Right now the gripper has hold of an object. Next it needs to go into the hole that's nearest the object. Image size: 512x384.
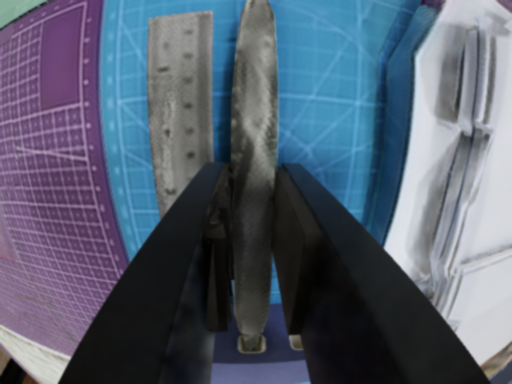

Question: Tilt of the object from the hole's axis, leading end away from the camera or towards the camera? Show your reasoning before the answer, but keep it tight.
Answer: Leading end at [251, 350]
50 mm back along its center line: [251, 266]
If it were straight, that would be at [251, 277]
The difference has a component of 11.4 px away from the camera
At about 1.84 px/mm, that's 11.4 / 1.84 = 6.2 mm
Its back end leans asin(6.2 / 50) = 7° that way, so its leading end points towards the camera
Final answer: Towards
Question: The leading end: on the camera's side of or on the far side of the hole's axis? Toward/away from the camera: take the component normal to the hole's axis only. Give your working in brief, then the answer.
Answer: Leading end at [251, 350], hole at [251, 343]
Gap along the axis ≈ 0.4 mm
Pushed straight in, it lands at [251, 351]
Its miss has a component of 7.5 px towards the camera
Scale that way ≈ 1.66 px/mm
Offset = 7.5 / 1.66 = 4.5 mm
Final answer: Camera's side
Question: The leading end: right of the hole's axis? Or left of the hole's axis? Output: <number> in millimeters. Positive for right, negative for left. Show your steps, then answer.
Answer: Leading end at [251, 350], hole at [251, 343]
Gap along the axis ≈ 0.4 mm
Pushed straight in, it lands at [251, 351]
Its miss has a component of 0.6 px left
Scale that way ≈ 2.07 px/mm
Offset = 0.6 / 2.07 = 0.3 mm
Final answer: -0.3
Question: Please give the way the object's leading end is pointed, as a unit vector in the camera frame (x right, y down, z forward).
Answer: [-0.02, 0.97, 0.25]
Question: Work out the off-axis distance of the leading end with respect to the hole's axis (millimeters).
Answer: 4.5
